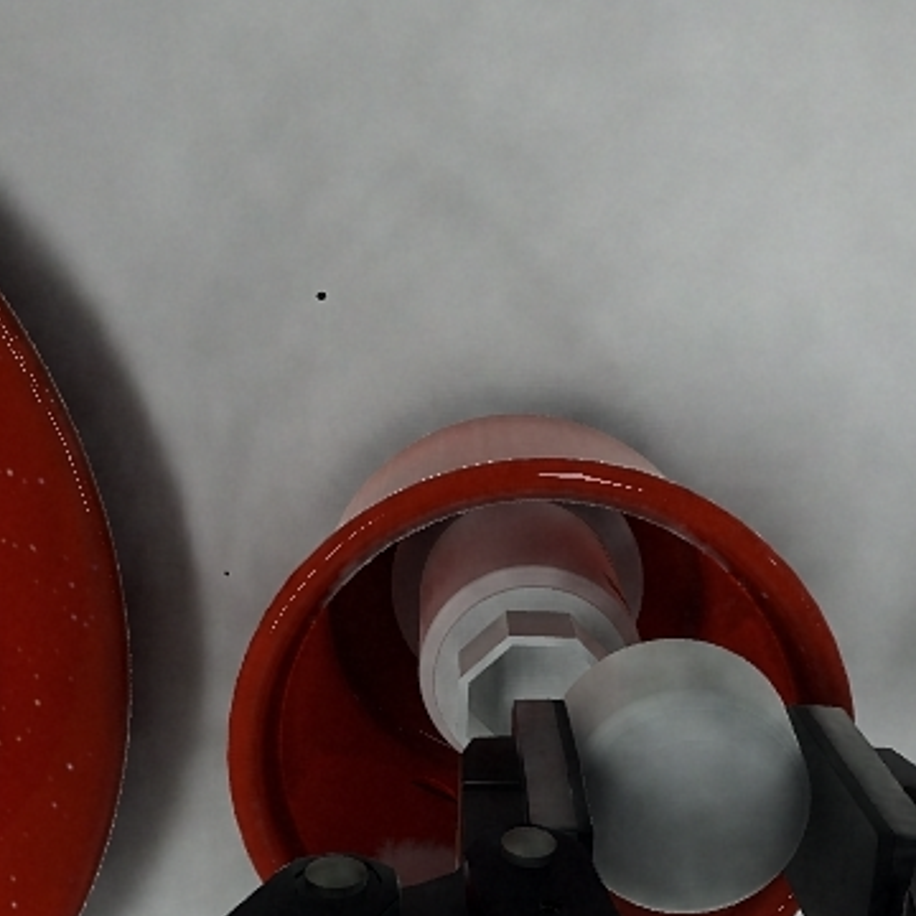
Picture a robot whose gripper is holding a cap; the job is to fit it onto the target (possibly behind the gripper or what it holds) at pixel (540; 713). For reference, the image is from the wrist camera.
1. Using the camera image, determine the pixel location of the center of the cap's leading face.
x=668, y=754
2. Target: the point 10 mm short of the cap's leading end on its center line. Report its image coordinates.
x=682, y=789
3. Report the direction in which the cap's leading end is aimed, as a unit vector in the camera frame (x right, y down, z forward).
[0.02, -0.28, 0.96]
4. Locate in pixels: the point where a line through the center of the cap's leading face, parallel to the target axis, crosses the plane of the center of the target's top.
x=638, y=675
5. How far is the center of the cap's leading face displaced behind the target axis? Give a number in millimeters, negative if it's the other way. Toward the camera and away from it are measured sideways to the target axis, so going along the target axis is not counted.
-1.9
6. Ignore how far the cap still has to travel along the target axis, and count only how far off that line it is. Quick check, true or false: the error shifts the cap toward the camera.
True
